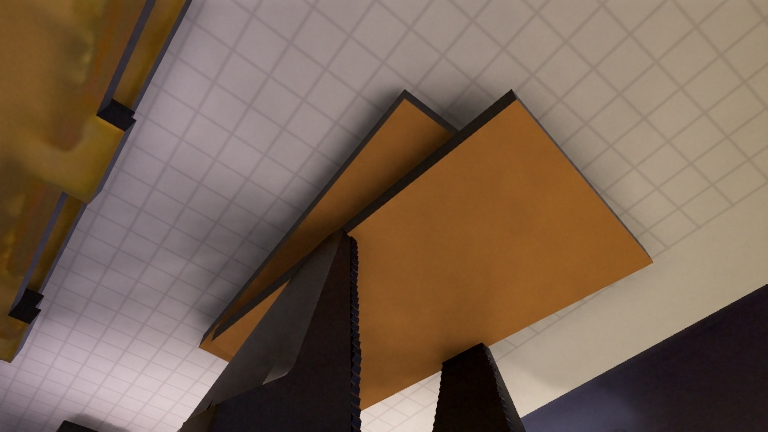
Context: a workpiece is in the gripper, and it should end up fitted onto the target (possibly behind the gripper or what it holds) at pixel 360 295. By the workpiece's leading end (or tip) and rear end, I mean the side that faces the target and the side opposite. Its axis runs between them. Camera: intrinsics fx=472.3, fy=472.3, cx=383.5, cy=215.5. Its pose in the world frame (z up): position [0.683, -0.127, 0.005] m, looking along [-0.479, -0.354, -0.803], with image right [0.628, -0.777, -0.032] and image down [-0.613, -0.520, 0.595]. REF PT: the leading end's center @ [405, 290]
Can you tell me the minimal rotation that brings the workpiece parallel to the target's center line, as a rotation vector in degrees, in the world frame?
[0, 0, 0]
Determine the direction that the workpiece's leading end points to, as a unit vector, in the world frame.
[-0.01, 0.00, -1.00]
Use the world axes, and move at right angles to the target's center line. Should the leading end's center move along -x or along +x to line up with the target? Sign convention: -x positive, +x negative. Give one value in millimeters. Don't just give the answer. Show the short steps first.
Move right ≈ -7.0 mm, along [0.60, -0.80, 0.00]
Move to the far side ≈ 2.9 mm, along [-0.80, -0.60, 0.00]
x: -7.0 × 0.6 + 2.9 × -0.8 = -6.5 mm
Answer: +6.5
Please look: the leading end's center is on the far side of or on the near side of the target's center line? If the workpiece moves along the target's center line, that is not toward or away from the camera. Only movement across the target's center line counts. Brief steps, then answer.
Leading end at [405, 290], target at [360, 295]
Gap along the axis ≈ 1.1 mm
Pushed straight on, it lands at [405, 285]
Its miss has a component of 12.9 px to the near side
Scale that way ≈ 4.45 px/mm
Offset = 12.9 / 4.45 = 2.9 mm
Answer: Near side
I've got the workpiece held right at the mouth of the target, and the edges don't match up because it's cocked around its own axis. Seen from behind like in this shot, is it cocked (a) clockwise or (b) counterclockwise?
a
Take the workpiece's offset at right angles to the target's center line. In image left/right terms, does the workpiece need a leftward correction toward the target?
Yes
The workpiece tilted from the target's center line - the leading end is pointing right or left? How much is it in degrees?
0 degrees
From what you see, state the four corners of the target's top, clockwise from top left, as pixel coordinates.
[409, 93], [582, 233], [332, 412], [185, 345]
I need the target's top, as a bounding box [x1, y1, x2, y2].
[185, 93, 582, 412]
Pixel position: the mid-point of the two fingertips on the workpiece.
[405, 292]
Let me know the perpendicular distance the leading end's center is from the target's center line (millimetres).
7.6 mm
